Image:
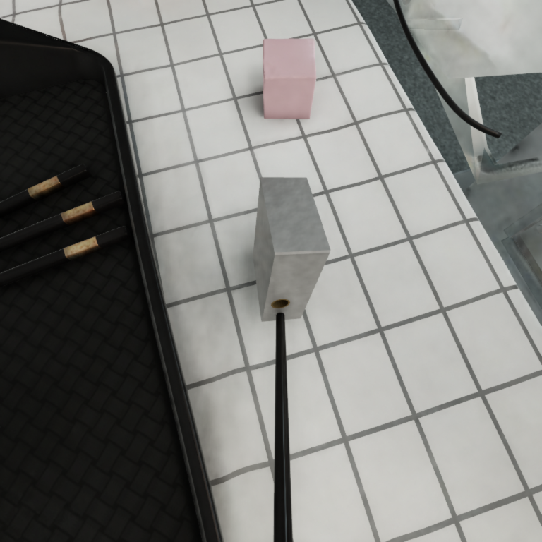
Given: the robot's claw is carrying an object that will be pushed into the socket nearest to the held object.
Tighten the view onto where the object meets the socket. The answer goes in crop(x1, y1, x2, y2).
crop(210, 260, 310, 360)
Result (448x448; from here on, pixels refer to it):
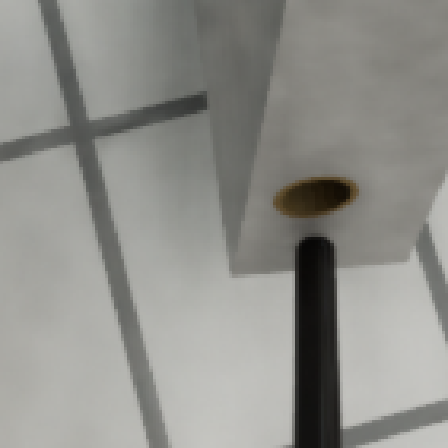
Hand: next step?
Swing the object's rear end 8 deg right and 5 deg away from the camera, pivoting on its leading end. Shift the object 0.8 mm right and 9.2 mm toward the camera. Then guide it straight in.
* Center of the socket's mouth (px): [315, 197]
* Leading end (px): [315, 241]
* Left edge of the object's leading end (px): [295, 242]
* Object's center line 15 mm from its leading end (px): [317, 377]
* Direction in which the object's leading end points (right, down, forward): [0.01, -0.79, 0.62]
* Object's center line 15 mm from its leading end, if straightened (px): [339, 380]
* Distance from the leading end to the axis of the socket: 9.2 mm
